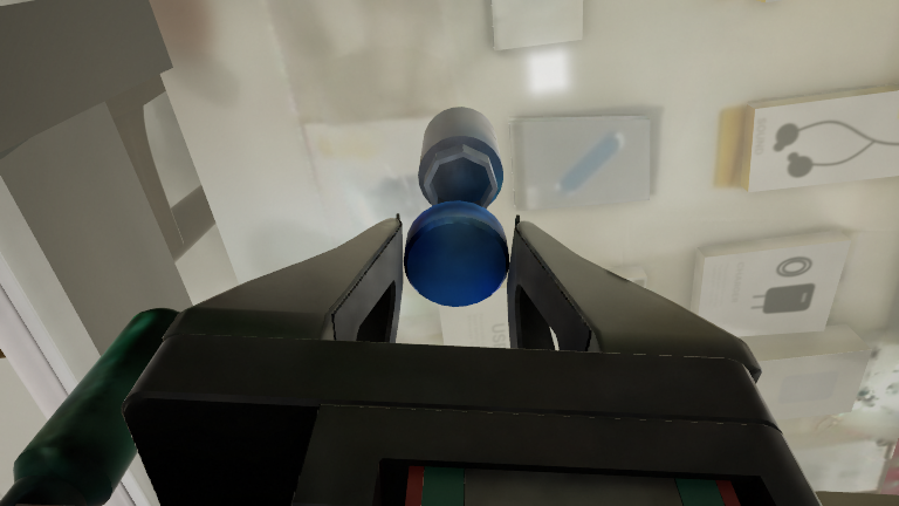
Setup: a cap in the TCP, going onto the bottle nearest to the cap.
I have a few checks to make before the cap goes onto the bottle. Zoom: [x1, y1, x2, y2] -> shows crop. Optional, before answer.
[360, 110, 580, 330]
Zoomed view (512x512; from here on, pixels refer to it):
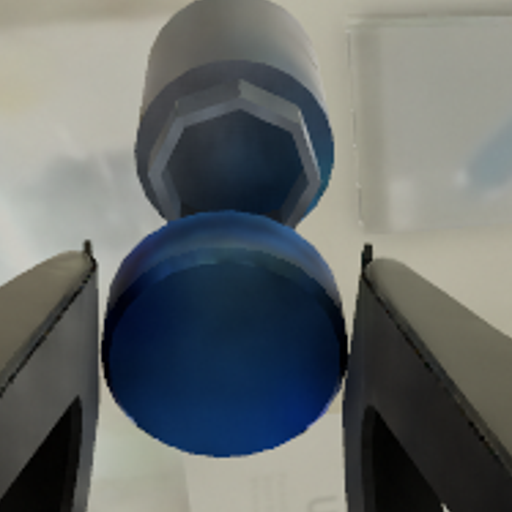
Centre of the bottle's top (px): (235, 179)
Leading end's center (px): (223, 317)
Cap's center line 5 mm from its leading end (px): (224, 340)
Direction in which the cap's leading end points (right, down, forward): [0.00, -0.51, 0.86]
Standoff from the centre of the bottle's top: 0.0207 m
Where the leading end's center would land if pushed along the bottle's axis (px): (223, 237)

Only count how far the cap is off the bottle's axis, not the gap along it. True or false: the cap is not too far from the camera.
False

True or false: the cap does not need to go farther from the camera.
True

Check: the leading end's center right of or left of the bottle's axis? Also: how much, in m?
Left, 0.0015 m
